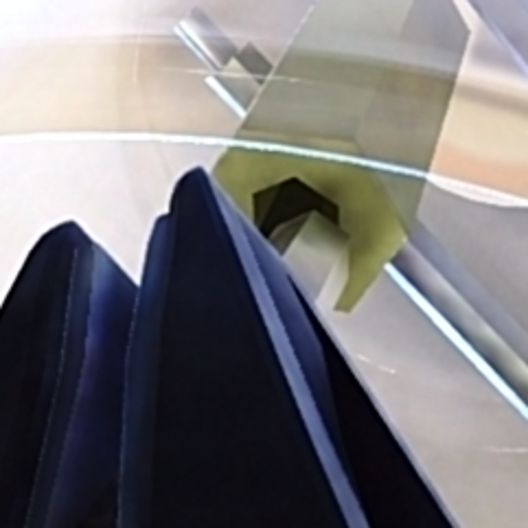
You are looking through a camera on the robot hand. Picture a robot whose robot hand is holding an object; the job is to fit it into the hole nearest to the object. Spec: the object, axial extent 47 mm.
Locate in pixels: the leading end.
(312,251)
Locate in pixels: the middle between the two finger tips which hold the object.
(171,263)
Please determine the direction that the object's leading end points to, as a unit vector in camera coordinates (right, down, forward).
[0.23, -0.09, 0.97]
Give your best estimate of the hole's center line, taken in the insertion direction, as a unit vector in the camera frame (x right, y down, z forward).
[0.28, -0.34, 0.90]
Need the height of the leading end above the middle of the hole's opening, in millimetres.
1.2 mm
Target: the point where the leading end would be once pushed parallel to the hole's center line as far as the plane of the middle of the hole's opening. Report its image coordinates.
(316,241)
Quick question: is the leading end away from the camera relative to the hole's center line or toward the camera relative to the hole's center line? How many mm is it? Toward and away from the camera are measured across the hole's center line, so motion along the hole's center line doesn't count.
away, 0.7 mm
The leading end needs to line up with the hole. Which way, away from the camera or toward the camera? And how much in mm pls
toward, 0.7 mm
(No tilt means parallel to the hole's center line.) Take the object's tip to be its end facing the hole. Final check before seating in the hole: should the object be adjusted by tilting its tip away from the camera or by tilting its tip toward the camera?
It should be adjusted by tilting its tip 15.1° toward the camera.
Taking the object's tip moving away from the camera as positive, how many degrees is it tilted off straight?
15.1°
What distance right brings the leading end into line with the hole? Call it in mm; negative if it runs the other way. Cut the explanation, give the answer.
-1.8
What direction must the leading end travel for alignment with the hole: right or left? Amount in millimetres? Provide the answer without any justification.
left, 1.8 mm
